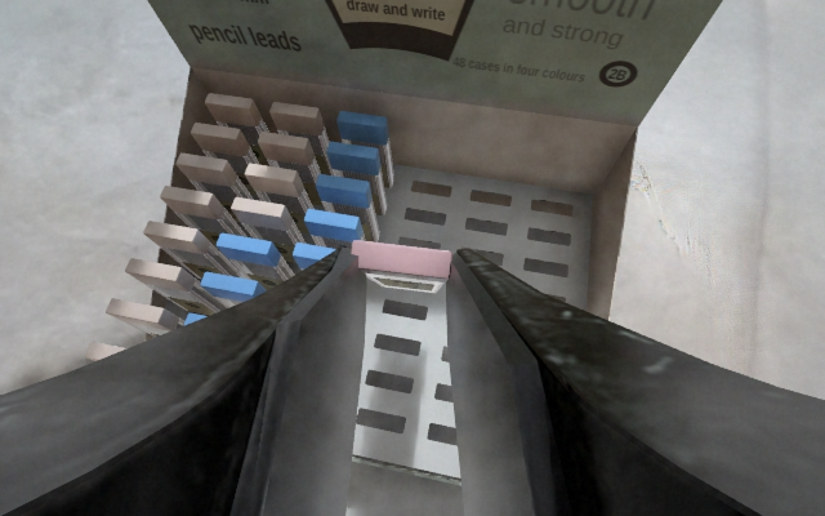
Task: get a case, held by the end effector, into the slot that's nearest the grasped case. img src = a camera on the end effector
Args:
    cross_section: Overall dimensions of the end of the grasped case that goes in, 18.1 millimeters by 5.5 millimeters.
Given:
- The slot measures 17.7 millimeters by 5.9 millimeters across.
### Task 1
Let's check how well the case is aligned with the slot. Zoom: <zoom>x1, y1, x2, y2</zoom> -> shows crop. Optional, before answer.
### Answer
<zoom>310, 100, 540, 330</zoom>
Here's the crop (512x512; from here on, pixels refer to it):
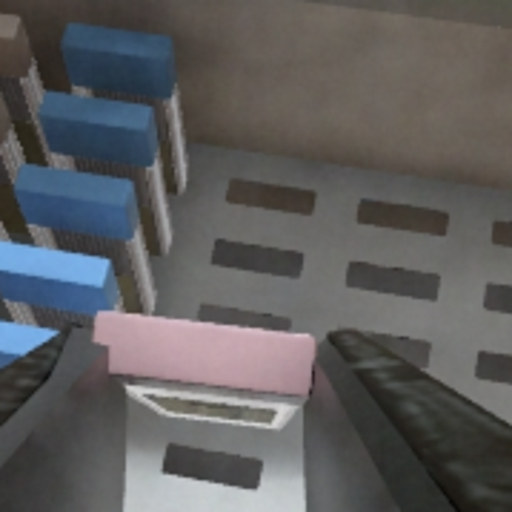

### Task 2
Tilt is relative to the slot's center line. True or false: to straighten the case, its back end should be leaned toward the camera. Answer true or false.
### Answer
false

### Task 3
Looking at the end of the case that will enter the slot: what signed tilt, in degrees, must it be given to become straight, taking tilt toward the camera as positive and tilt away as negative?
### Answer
17°

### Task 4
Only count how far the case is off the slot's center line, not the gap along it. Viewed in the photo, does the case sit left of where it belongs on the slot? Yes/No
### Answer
No

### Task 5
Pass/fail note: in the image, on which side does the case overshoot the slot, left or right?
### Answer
Right

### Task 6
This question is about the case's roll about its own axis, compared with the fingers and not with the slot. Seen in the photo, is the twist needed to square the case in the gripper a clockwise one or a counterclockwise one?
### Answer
It's a counterclockwise twist.

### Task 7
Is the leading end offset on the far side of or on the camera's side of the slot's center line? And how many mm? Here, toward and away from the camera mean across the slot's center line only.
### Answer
camera's side, 0.7 mm

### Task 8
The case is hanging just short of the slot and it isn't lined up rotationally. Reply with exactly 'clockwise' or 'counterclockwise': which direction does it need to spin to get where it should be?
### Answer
clockwise

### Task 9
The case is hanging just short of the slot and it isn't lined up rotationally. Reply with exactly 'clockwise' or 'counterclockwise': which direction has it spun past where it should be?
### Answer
counterclockwise

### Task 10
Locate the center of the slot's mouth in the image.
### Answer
(212,466)

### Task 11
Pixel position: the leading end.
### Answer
(224,405)

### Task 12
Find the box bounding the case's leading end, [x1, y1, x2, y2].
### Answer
[162, 380, 286, 430]

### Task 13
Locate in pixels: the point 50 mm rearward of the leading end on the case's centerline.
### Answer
(212,377)

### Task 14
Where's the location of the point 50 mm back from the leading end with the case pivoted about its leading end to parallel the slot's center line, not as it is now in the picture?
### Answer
(205,238)

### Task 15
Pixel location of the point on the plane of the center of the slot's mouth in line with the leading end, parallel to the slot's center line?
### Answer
(231,467)
